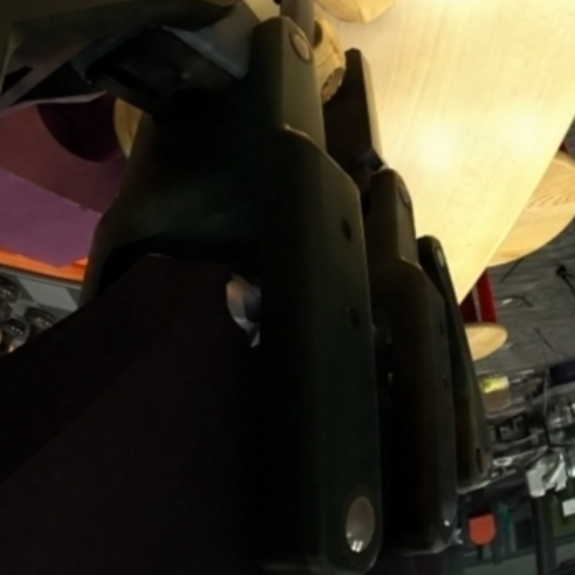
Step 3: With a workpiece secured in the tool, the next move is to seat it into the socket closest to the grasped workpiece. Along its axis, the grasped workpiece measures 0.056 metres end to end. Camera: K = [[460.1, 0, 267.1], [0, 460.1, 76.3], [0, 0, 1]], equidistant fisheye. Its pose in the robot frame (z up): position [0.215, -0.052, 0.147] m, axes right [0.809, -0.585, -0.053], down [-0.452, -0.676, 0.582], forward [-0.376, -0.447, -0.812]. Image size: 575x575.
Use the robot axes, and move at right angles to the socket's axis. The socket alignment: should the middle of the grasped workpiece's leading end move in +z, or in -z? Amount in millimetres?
1.4 mm -z

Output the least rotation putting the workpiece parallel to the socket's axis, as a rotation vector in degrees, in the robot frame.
[0, -4, 2]

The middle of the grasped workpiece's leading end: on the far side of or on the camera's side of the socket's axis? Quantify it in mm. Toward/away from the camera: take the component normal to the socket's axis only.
6.1 mm to the far side

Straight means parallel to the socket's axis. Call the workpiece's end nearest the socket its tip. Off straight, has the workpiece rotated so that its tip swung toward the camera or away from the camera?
Toward the camera

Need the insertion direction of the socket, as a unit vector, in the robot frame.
[-1.00, 0.00, 0.00]

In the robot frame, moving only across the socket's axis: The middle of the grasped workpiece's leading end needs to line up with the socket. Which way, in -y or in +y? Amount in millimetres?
18.4 mm +y
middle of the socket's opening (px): (87, 103)
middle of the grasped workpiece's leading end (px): (152, 139)
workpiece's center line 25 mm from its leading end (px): (225, 98)
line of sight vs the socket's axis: 47°

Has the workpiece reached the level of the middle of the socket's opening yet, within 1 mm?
no
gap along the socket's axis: 7.8 mm
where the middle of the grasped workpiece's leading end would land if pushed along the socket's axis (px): (133, 149)
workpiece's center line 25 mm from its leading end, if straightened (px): (222, 100)
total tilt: 4°
